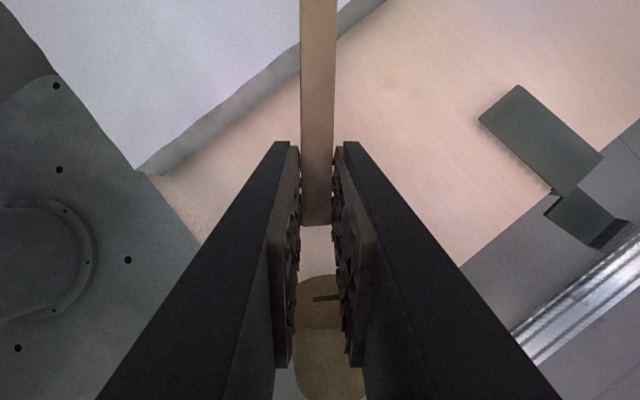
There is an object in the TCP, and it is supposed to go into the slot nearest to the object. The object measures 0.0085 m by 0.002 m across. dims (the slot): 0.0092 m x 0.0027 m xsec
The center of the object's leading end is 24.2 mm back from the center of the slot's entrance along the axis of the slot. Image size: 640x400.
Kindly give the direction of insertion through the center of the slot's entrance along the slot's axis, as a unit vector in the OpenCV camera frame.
[0.11, 0.94, 0.32]
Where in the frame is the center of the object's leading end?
[316, 225]
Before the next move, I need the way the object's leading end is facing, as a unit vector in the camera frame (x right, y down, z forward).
[-0.01, 0.94, 0.35]
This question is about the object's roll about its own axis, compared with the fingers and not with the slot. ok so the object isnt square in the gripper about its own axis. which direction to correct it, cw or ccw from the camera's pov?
cw
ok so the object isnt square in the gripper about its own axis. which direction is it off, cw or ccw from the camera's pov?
ccw
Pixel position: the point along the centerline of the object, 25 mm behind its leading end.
[317, 136]
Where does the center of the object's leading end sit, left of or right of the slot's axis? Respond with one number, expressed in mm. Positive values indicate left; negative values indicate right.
0
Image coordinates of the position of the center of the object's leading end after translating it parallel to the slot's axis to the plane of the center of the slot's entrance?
[325, 297]
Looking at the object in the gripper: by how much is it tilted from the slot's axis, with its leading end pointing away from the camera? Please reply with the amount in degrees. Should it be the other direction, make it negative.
2.3
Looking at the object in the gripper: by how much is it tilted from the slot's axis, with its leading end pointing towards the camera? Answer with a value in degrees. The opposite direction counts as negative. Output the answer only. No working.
-2.3
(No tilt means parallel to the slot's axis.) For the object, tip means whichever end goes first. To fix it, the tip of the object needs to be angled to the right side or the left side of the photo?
It needs to be angled to the right side.
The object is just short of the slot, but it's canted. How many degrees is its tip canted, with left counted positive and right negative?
+7.1°
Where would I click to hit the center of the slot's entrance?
[326, 298]
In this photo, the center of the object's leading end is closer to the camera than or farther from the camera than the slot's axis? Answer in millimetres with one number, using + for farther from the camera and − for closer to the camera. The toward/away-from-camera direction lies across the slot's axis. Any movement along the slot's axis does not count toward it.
0
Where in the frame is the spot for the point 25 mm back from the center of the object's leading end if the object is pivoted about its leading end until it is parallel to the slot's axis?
[304, 136]
